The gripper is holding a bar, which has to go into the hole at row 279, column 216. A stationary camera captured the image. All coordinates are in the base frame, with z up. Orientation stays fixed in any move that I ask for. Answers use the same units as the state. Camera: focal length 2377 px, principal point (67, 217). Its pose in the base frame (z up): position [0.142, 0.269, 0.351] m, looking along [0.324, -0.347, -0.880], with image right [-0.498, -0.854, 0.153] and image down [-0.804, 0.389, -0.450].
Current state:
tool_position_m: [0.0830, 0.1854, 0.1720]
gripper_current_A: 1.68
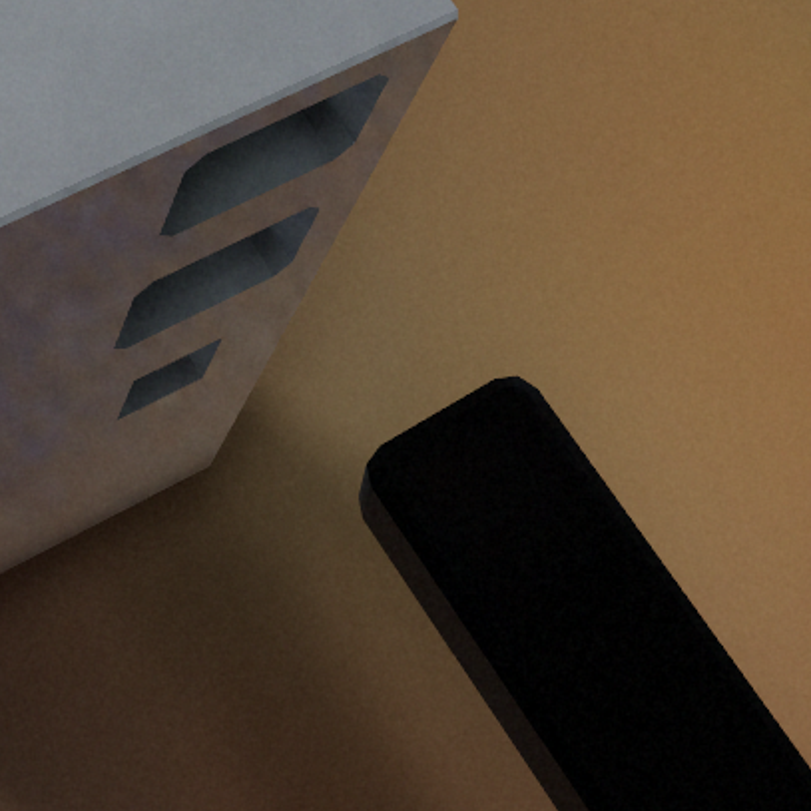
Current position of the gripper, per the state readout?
[0.0830, 0.1854, 0.1720]

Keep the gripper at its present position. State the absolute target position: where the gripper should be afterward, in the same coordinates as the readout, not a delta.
[0.0830, 0.1854, 0.1720]
